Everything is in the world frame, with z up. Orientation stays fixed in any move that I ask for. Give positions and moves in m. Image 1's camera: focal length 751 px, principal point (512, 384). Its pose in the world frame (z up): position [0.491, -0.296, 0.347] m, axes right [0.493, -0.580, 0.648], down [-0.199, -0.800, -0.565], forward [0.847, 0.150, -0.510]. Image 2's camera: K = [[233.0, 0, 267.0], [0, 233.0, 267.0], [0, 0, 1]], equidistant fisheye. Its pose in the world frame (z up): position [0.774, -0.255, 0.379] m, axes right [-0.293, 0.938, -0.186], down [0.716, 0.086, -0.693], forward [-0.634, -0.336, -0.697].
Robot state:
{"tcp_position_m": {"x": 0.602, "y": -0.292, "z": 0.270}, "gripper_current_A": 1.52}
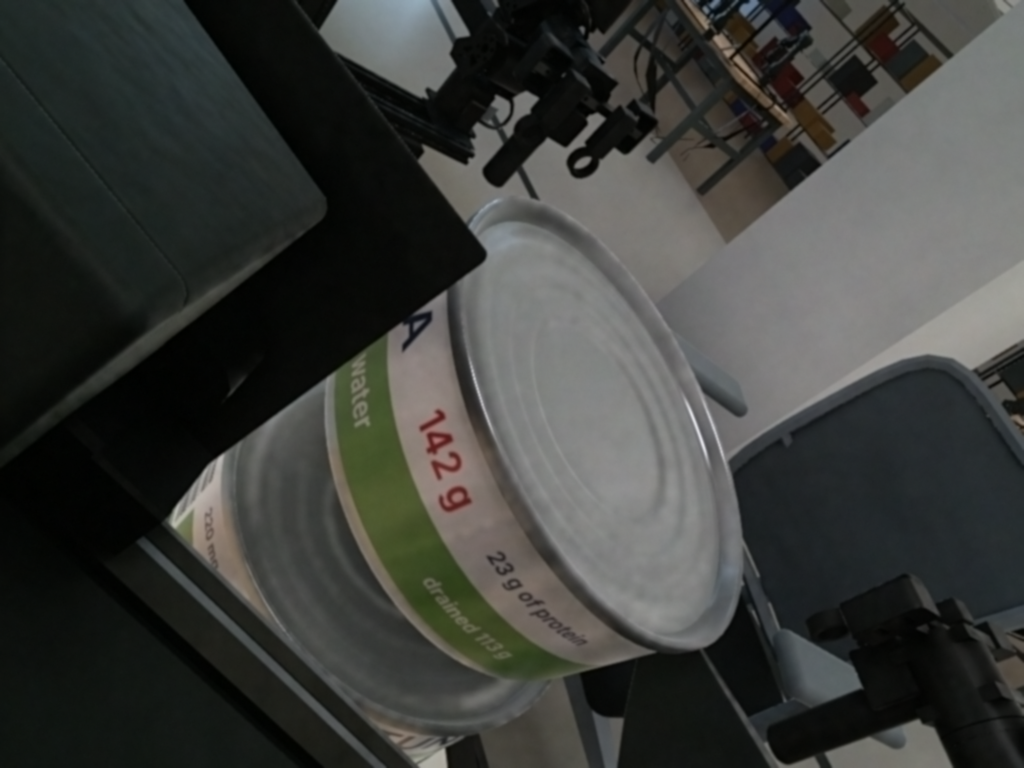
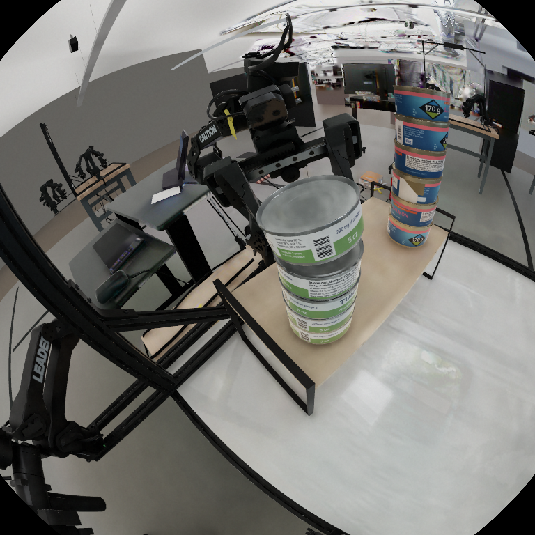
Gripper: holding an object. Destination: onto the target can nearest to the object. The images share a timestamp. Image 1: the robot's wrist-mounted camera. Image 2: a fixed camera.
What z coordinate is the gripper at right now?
0.270 m
